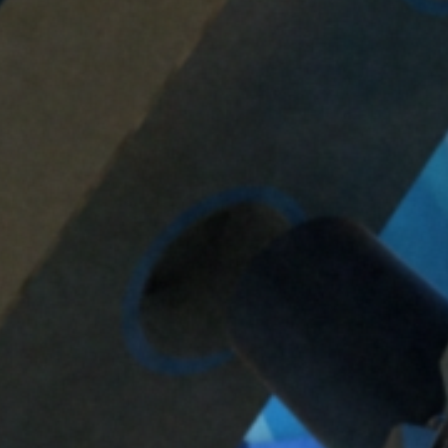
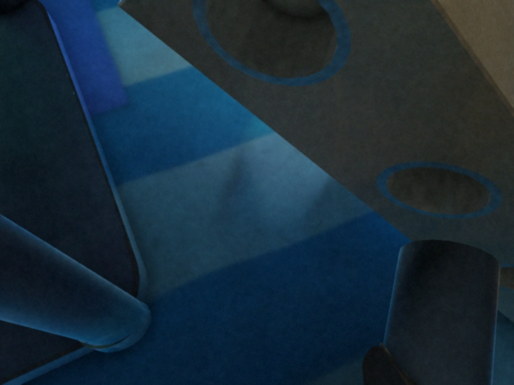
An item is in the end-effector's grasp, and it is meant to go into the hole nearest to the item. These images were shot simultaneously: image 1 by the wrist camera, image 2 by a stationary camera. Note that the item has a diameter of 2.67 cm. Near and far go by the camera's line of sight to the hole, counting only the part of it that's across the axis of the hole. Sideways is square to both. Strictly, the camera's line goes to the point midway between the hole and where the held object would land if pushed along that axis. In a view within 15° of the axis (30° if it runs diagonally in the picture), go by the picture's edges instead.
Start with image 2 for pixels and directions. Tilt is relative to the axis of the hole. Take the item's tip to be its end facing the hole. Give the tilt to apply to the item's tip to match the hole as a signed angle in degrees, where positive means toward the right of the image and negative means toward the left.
+2°
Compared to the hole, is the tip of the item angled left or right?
Left.
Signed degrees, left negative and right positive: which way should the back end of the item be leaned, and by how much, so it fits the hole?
-2°
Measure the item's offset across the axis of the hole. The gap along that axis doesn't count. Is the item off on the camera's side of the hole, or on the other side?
the other side
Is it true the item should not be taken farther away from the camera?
Yes
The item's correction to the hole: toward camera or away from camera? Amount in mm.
Toward camera, 5.3 mm.
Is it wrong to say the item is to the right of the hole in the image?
No
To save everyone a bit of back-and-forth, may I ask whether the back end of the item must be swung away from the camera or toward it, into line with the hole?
Away
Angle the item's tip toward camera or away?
toward
